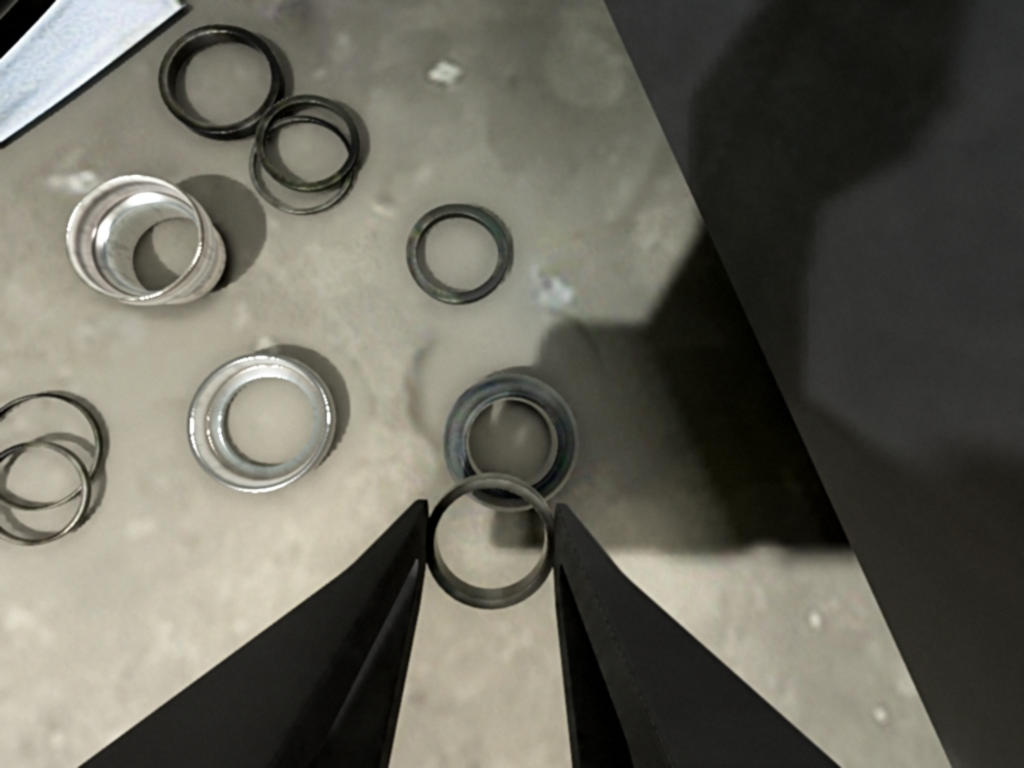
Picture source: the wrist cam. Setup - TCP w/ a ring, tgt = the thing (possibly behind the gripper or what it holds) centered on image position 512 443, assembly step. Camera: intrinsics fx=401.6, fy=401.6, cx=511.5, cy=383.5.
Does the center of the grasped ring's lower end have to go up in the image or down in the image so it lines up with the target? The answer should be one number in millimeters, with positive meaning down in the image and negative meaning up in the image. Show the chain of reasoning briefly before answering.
Leading end at (491, 535), target at (512, 443)
Gap along the axis ≈ 17.2 mm
Pushed straight on, it lands at (491, 519)
Its miss has a component of 75.8 px down in the image
Scale that way ≈ 3.16 px/mm
Offset = 75.8 / 3.16 = 24.0 mm
Final answer: -24.0
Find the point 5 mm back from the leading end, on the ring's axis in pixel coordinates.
(490, 543)
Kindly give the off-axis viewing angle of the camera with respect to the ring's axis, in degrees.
23°
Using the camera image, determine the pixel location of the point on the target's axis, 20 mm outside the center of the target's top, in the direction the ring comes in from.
(516, 448)
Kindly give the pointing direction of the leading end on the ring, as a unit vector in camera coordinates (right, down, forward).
[-0.02, -0.03, 1.00]
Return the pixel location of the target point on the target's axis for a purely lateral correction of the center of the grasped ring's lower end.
(515, 447)
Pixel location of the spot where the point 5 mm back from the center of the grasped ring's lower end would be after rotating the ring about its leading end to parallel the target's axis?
(491, 540)
